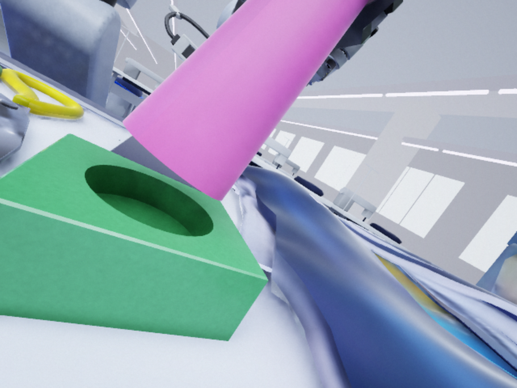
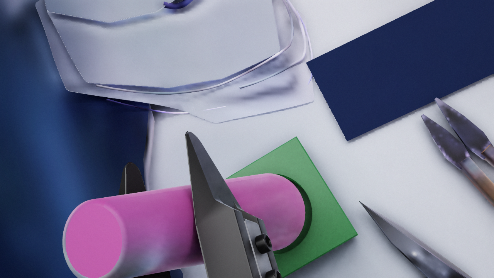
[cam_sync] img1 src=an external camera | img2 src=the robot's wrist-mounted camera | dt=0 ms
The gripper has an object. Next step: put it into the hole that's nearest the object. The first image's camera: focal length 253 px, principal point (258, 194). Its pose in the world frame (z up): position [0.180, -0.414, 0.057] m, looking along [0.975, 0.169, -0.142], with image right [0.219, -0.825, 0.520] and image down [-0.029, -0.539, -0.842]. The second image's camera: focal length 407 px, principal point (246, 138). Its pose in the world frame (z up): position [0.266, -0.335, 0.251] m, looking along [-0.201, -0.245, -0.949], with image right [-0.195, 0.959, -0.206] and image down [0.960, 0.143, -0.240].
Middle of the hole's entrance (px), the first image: (157, 198)
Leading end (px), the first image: (177, 162)
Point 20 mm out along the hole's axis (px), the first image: (184, 147)
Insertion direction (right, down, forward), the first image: [-0.52, 0.84, 0.14]
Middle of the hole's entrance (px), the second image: (271, 213)
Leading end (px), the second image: (267, 211)
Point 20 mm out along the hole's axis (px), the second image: (265, 210)
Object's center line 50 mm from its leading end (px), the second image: (228, 218)
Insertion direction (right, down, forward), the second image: [0.21, 0.24, 0.95]
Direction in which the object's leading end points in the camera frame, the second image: [0.36, 0.11, 0.93]
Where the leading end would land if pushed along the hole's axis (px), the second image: (271, 213)
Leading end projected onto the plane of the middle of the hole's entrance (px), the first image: (157, 198)
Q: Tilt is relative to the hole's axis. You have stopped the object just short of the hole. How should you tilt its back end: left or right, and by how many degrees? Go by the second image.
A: Right, 9°
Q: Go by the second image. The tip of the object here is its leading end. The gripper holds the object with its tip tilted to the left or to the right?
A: The tip is tilted to the right.
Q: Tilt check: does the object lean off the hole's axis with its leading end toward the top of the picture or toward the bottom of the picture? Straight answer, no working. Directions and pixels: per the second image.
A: Up
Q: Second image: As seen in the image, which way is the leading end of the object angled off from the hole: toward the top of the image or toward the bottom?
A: top
